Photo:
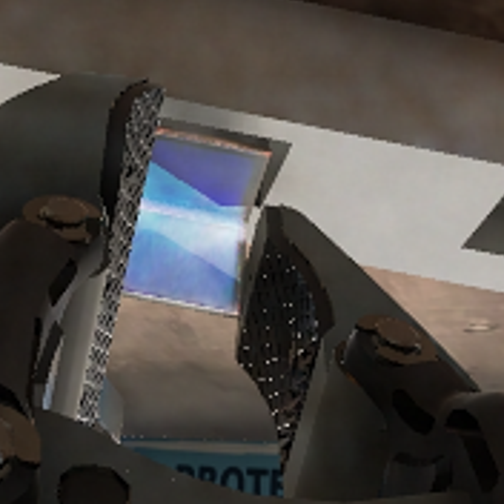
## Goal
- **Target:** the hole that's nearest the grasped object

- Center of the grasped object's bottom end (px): (197, 177)
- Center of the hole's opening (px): (213, 164)
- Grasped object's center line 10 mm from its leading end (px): (193, 221)
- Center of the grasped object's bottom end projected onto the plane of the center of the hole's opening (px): (200, 138)
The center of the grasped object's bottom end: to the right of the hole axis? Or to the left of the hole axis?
Left
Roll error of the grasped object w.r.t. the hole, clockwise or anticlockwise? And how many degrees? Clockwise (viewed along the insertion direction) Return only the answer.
1 degree anticlockwise
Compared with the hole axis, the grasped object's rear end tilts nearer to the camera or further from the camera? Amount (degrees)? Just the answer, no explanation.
13 degrees nearer
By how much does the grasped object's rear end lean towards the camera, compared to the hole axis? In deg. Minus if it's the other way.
13
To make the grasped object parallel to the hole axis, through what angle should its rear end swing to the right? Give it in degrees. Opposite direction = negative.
-1
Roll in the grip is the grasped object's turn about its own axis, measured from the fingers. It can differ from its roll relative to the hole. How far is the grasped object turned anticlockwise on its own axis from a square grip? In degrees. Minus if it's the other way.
0
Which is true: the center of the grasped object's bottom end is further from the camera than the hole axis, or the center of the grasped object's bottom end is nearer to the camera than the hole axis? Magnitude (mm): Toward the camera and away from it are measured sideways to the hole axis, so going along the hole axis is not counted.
8 mm nearer
